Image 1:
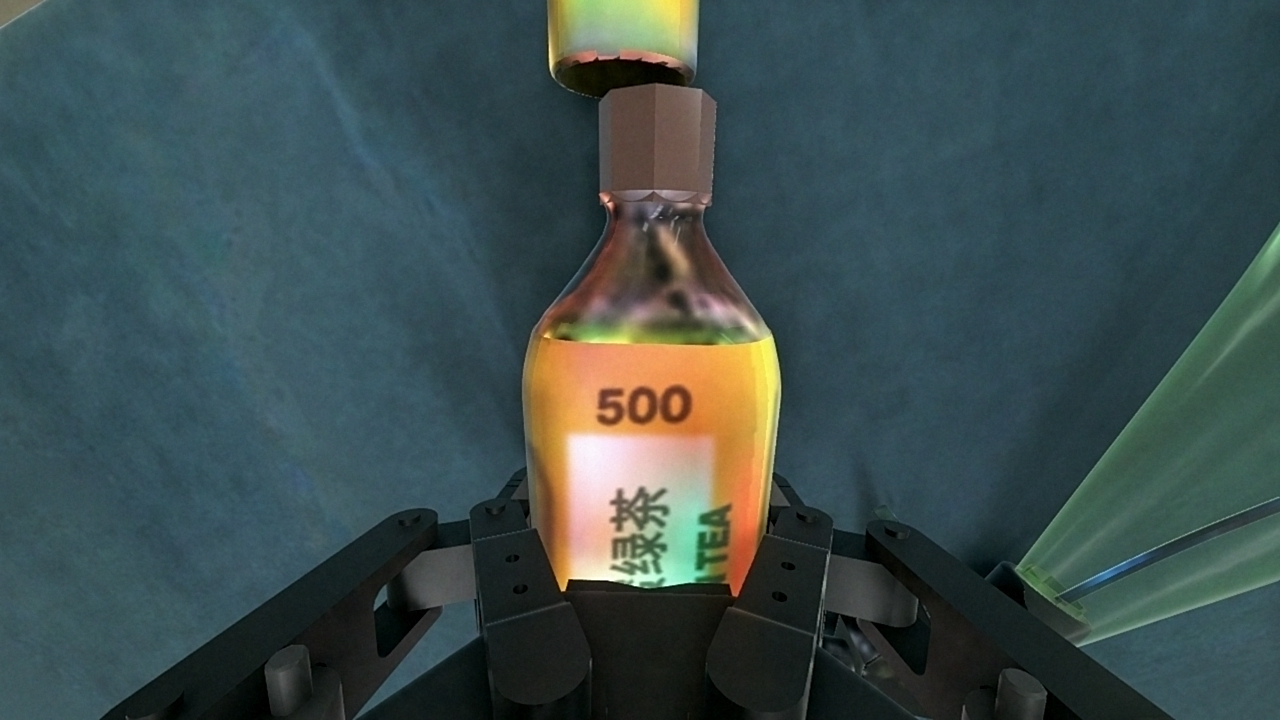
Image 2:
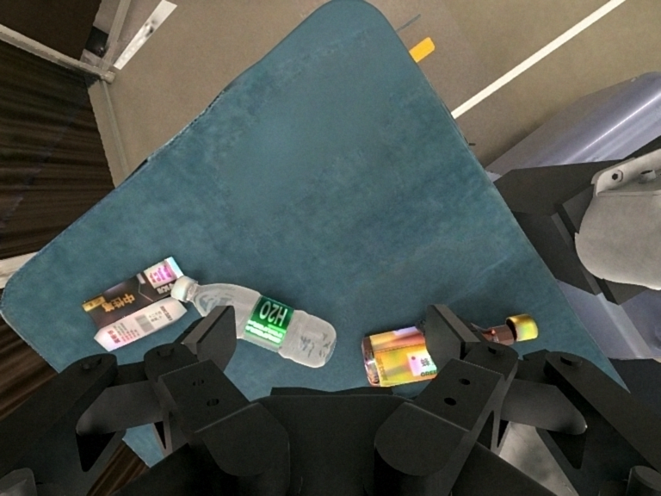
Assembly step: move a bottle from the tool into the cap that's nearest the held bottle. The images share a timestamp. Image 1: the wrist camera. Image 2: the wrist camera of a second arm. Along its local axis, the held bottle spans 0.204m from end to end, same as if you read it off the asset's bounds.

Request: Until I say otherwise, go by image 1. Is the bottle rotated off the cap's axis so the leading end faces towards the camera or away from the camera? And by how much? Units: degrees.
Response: 0°

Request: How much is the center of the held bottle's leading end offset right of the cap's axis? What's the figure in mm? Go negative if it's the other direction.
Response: 7.9

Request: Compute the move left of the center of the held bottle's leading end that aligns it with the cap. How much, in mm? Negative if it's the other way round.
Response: 7.9

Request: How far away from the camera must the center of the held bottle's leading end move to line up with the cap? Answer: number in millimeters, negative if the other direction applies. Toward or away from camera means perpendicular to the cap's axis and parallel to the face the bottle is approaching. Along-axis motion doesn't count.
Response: -2.1
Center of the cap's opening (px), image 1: (623, 82)
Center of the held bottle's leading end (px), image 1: (657, 102)
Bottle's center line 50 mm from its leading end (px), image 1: (652, 312)
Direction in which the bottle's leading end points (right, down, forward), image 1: [0.01, -0.96, -0.27]
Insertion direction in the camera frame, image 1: [0.02, -0.96, -0.28]
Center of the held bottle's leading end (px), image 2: (508, 334)
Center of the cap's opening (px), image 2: (511, 329)
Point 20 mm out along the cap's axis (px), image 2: (496, 332)
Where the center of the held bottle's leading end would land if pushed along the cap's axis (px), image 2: (511, 333)
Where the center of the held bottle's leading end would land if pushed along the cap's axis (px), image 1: (657, 85)

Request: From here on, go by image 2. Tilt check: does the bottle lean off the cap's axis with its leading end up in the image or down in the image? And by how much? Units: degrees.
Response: 0°

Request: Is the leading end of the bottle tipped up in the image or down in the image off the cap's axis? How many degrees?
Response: 0°

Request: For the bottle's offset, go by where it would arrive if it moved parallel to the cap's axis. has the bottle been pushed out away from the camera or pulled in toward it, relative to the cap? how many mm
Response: pushed out away from the camera, 6.0 mm

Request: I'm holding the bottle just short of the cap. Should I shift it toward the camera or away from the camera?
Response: I should shift it toward the camera.
